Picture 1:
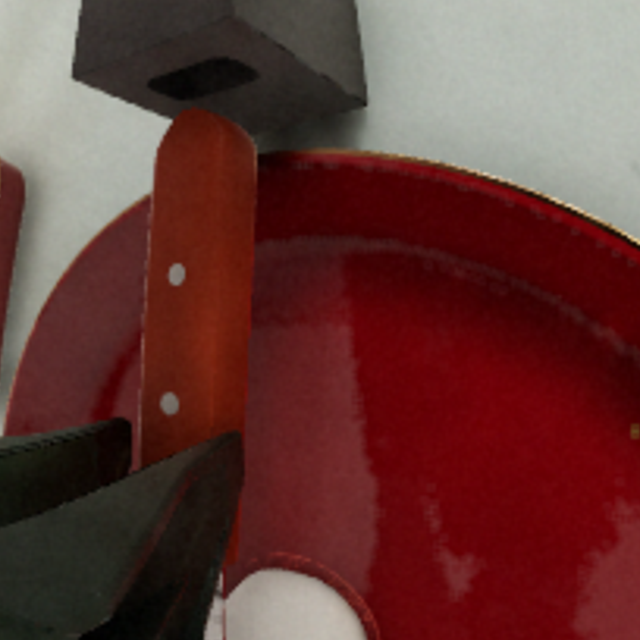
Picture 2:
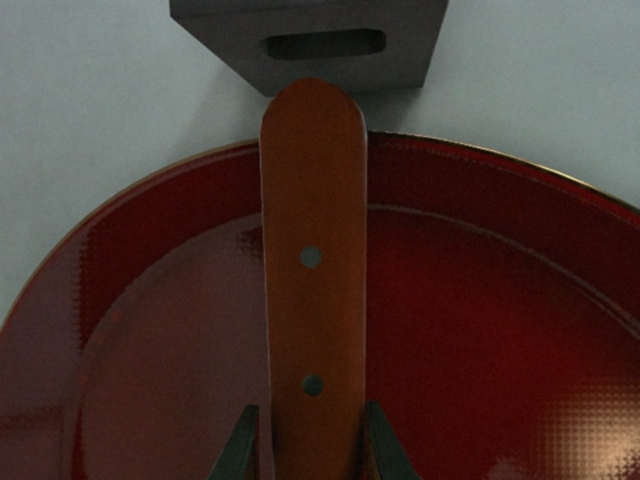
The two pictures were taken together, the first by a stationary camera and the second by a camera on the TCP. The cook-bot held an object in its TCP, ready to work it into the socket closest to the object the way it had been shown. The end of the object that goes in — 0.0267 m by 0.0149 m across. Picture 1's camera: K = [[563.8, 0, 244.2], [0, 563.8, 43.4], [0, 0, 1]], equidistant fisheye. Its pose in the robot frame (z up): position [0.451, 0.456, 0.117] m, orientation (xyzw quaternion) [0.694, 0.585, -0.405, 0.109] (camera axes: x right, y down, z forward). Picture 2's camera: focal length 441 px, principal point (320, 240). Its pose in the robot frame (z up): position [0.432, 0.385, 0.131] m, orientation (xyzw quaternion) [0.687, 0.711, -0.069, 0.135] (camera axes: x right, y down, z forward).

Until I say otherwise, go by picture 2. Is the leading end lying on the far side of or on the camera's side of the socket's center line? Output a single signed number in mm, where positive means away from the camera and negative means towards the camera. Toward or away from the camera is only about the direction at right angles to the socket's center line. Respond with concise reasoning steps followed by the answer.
Picture 2: leading end at (313, 87), socket at (323, 46)
Picture 1: leading end at (207, 118), socket at (201, 80)
Let g be the gap along the axis, d the offset away from picture 2's camera, and s the offset to the right in picture 2
s ≈ -2.8 mm
In picture 2 it looks 9.6 mm out along the axis: 0.95 g + 0.32 d = 9.6
In picture 1 it looks 1.6 mm across the axis (right is positive): 0.52 d + 0.85 s = 1.6
Solving: g = 7.5 mm, d = 7.7 mm
=> 7.7
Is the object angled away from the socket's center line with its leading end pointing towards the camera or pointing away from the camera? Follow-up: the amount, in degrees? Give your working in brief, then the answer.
Leading end at (313, 87)
50 mm back along its center line: (316, 284)
If it were straight, that would be at (317, 281)
The difference has a component of 3.1 px towards the camera
At about 0.7 px/mm, that's 3.1 / 0.7 = 4.4 mm
Its tail end leans asin(4.4 / 50) = 5° that way, so its leading end points away from the camera
=> 5° away
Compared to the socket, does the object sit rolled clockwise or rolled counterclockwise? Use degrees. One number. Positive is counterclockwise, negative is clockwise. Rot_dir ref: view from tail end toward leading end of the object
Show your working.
Across its leading end, its midline runs from (289, 89) to (336, 85)
Matched to the socket, that would run from (289, 89) to (336, 85)
So it's rolled about 0°
=> 0
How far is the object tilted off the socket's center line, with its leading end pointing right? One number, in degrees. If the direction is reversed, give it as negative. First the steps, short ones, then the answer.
Leading end at (313, 87)
50 mm back along its center line: (316, 284)
If it were straight, that would be at (317, 281)
The difference has a component of 1.3 px left
At about 3.86 px/mm, that's 1.3 / 3.86 = 0.3 mm
Its tail end leans asin(0.3 / 50) = 0° that way
=> 0
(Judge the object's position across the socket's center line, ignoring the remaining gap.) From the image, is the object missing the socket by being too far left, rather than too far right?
Yes
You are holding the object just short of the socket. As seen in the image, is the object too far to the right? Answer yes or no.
No
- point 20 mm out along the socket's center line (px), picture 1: (200, 155)
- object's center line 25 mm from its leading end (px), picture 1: (201, 209)
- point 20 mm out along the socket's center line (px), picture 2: (325, 132)
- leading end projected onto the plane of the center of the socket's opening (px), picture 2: (312, 57)
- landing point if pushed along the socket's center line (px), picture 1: (207, 92)
